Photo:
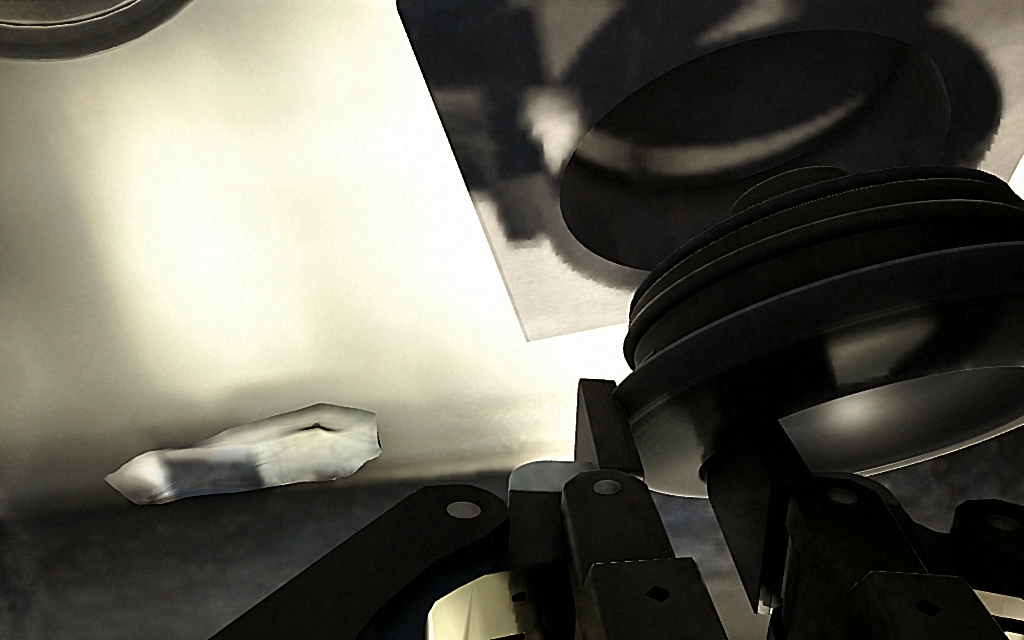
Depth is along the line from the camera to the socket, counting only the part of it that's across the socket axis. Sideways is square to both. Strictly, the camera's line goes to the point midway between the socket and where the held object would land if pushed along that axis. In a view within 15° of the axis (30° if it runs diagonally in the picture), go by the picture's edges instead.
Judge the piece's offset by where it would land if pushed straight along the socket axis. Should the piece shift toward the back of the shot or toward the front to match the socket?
Toward the back

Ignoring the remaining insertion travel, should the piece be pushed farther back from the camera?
Yes.

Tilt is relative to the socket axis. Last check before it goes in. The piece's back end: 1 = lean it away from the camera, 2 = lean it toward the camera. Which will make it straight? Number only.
2

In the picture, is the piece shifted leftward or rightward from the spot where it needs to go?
It's shifted rightward.

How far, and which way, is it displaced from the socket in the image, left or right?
5.1 mm right
